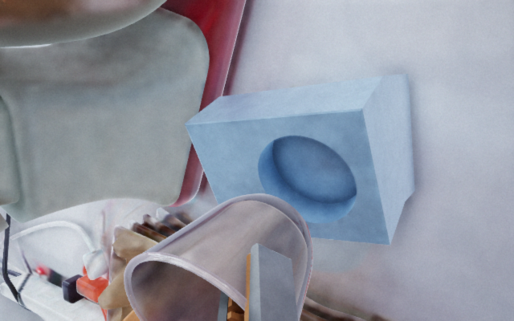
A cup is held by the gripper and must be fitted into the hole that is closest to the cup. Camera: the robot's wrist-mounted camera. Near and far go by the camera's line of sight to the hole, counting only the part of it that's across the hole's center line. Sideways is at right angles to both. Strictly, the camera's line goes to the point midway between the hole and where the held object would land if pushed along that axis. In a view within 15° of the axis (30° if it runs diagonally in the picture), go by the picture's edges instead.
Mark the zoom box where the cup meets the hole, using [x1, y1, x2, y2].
[150, 1, 470, 321]
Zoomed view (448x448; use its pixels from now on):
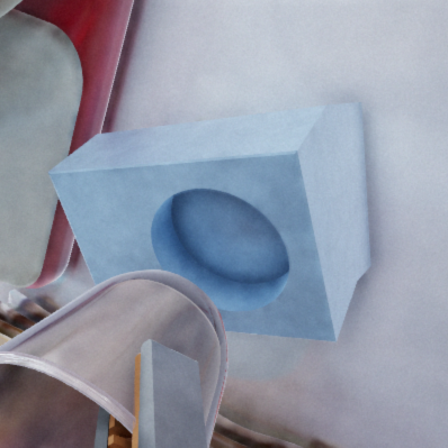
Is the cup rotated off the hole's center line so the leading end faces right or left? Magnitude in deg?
Right, 1 deg
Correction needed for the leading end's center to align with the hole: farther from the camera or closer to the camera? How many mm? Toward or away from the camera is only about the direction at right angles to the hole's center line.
Closer, 5 mm
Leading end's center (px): (172,315)
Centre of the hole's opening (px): (216,253)
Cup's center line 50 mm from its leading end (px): (91,426)
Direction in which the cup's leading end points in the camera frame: [0.48, -0.51, 0.72]
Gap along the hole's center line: 33 mm
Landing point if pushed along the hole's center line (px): (209,260)
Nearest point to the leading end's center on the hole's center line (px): (179,308)
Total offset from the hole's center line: 5 mm
